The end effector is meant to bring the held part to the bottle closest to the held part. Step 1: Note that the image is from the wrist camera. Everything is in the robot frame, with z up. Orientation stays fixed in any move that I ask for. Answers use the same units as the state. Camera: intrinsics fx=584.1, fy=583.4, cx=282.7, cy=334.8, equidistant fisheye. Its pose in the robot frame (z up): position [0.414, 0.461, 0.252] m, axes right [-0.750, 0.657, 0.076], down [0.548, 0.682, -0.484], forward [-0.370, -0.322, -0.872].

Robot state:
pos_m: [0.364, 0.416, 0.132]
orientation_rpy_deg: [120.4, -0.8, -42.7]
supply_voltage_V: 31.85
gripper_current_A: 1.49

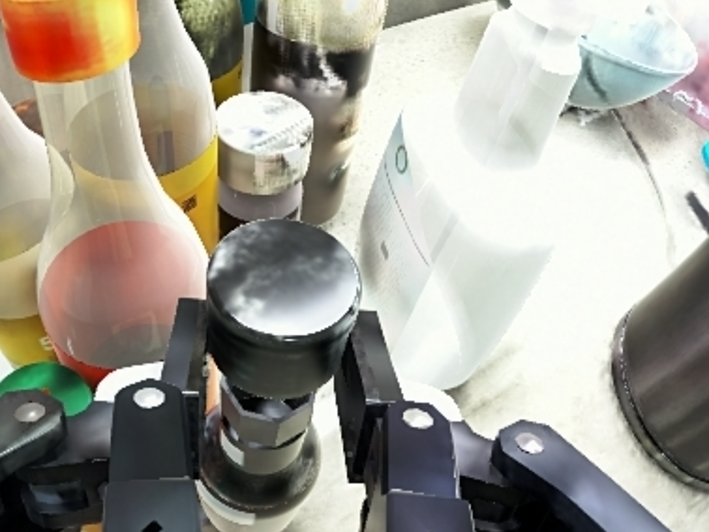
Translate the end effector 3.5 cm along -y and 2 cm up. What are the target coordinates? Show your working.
Now at [0.364, 0.416, 0.132]
Move by [0.000, -0.035, 0.020]
x: 0.364 + 0.000 = 0.364
y: 0.416 - 0.035 = 0.381
z: 0.132 + 0.020 = 0.152
Answer: [0.364, 0.381, 0.152]
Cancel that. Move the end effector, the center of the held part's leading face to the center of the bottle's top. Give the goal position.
[0.363, 0.415, 0.108]
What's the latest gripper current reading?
1.49 A
